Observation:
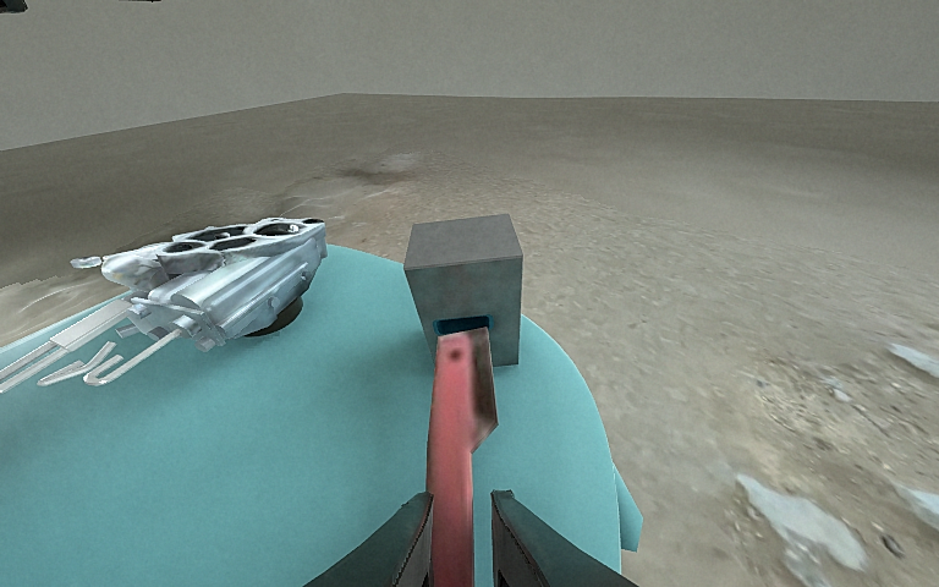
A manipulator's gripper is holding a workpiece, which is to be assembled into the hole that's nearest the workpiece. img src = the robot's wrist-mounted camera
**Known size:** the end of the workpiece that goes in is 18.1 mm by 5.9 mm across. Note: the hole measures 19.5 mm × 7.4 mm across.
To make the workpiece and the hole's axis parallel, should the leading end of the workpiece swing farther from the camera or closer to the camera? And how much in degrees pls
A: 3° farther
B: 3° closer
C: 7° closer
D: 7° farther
D
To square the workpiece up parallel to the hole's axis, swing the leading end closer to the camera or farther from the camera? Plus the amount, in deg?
Farther, 7°
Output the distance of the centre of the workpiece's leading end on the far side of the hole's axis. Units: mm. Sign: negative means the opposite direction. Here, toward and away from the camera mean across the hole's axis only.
-2
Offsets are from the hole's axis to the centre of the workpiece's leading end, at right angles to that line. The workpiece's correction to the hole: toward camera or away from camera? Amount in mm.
Away from camera, 2 mm.
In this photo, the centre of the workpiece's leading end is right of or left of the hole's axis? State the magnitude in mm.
0 mm
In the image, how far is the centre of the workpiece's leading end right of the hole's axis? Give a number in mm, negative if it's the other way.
0
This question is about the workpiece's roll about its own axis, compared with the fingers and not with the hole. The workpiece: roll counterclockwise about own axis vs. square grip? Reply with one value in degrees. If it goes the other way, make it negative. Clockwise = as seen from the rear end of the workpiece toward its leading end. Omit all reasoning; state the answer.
13
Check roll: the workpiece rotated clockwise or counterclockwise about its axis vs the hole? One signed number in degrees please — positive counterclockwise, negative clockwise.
6
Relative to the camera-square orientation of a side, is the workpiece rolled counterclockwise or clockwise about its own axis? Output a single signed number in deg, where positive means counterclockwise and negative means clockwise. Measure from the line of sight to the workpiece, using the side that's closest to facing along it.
11
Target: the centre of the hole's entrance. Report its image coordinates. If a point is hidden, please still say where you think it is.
(463, 325)
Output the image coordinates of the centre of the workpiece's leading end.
(463, 333)
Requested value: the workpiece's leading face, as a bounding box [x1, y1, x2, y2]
[438, 325, 488, 339]
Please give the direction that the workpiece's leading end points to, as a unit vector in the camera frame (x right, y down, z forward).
[-0.04, -0.75, 0.66]
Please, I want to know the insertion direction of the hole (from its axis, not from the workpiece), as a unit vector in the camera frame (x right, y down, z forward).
[-0.05, -0.67, 0.74]
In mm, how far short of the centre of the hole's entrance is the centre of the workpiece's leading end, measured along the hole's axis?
5 mm
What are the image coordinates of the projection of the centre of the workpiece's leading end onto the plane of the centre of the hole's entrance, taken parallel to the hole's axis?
(462, 321)
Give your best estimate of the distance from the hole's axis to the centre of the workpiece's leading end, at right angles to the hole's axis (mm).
2 mm
